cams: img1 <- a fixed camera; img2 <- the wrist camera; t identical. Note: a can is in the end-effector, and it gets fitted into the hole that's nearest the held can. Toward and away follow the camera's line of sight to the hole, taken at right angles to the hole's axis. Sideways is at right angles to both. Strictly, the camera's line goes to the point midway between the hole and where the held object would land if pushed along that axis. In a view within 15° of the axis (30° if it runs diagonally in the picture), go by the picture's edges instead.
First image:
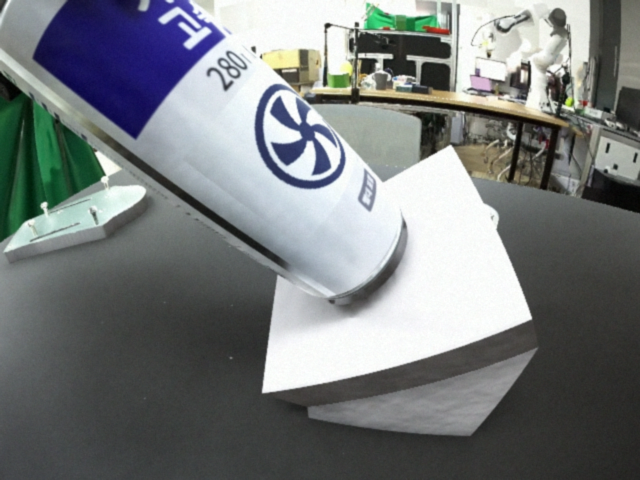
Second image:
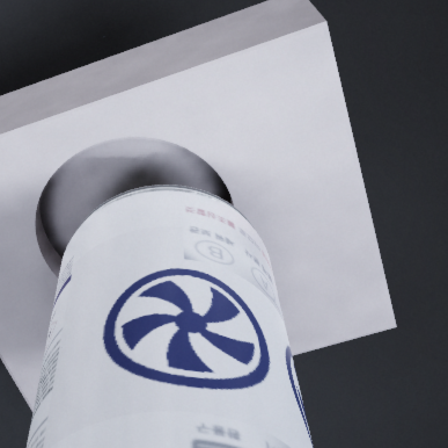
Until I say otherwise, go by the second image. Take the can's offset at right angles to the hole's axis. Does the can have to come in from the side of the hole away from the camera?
Yes
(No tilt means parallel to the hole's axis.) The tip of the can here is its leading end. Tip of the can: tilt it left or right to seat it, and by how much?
Left by 2°
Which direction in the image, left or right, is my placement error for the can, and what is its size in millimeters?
Right, 8.3 mm
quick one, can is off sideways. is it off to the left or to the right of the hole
to the right
